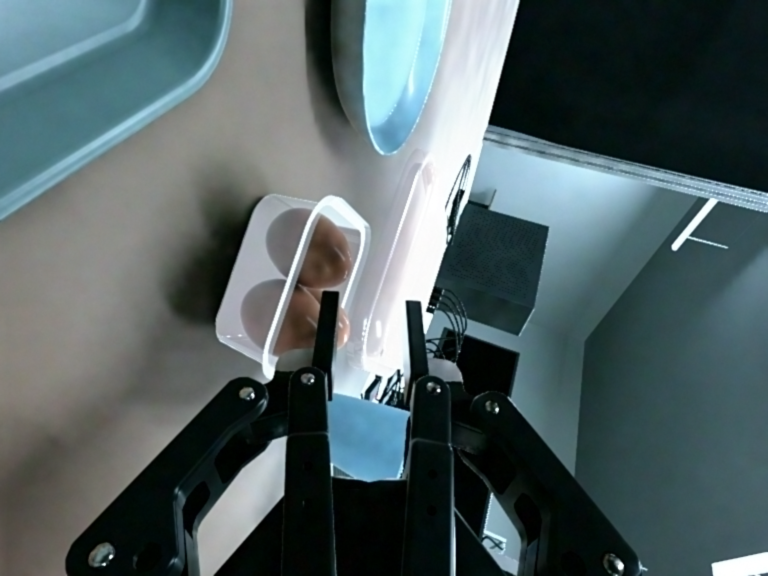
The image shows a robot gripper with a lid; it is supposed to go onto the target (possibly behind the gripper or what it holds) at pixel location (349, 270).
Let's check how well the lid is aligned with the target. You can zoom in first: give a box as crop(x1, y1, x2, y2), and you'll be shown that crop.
crop(200, 40, 520, 360)
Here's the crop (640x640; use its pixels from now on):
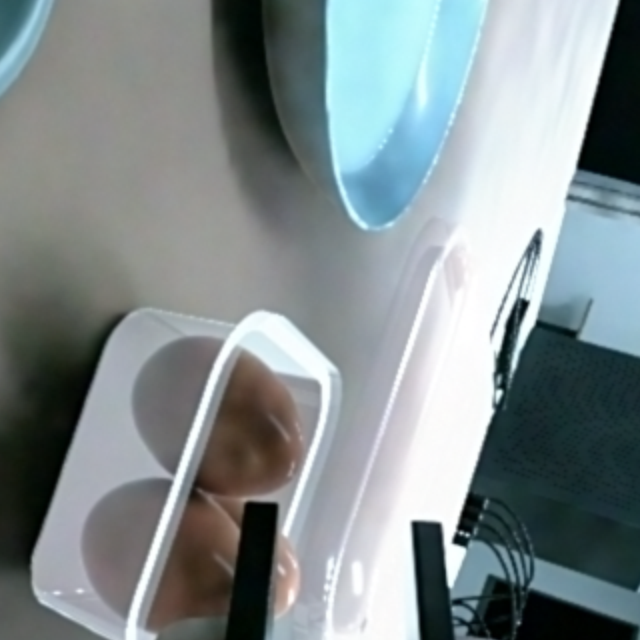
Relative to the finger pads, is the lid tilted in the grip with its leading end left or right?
Left
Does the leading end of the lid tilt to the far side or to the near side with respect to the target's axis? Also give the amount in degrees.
Far side, 3 degrees
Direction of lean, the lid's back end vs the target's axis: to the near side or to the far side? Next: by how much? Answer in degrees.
Near side, 3 degrees
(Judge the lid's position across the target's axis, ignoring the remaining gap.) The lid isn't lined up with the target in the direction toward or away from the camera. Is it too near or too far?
Too near
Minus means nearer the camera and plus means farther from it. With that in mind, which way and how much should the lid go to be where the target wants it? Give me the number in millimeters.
+11.5 mm
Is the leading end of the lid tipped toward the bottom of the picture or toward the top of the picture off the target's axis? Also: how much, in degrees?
Down, 3 degrees
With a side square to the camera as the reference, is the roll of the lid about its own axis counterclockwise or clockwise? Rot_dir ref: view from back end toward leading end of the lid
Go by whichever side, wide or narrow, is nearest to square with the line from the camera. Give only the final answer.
Clockwise
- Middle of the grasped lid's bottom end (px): [398, 471]
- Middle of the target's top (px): [298, 460]
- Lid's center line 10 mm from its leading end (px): [435, 481]
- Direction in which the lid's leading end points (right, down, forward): [-0.93, -0.26, 0.25]
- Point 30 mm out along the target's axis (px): [400, 494]
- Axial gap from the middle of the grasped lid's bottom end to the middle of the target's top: 29.4 mm
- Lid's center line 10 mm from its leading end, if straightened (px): [435, 483]
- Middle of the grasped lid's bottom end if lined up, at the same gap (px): [398, 493]
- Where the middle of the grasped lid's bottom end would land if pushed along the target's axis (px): [292, 436]
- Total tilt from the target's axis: 4 degrees
